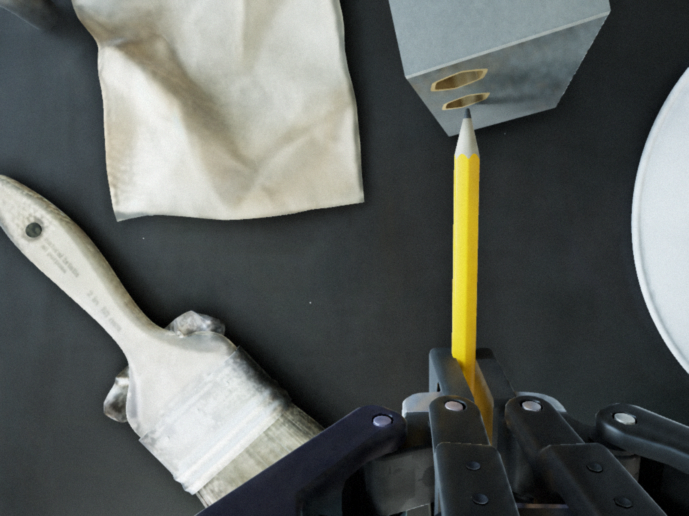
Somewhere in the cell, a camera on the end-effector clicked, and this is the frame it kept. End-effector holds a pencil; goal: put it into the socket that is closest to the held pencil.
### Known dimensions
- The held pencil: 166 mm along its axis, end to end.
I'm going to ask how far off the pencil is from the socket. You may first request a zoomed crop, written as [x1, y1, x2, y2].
[410, 70, 550, 210]
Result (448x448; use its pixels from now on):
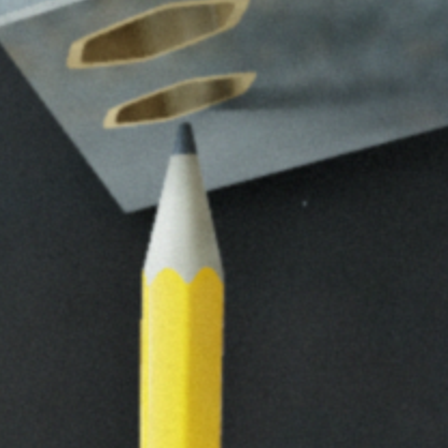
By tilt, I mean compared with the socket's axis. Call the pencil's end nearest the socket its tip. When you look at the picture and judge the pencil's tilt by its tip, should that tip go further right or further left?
The tip should go further left.
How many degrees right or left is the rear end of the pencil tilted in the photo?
13° left.
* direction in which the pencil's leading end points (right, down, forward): [-0.02, -0.99, -0.15]
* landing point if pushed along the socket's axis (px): (180, 100)
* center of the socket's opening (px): (178, 101)
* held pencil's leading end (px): (185, 122)
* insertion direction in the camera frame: [-0.22, -0.98, -0.04]
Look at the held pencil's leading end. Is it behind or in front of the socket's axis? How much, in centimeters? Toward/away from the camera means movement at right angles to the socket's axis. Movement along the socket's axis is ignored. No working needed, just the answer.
0.00 cm
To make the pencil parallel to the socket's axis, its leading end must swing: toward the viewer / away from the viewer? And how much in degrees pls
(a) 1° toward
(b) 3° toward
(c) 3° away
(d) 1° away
c
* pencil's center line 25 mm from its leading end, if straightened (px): (240, 385)
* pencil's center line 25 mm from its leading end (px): (180, 392)
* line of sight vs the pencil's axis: 82°
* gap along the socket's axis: 0.21 cm
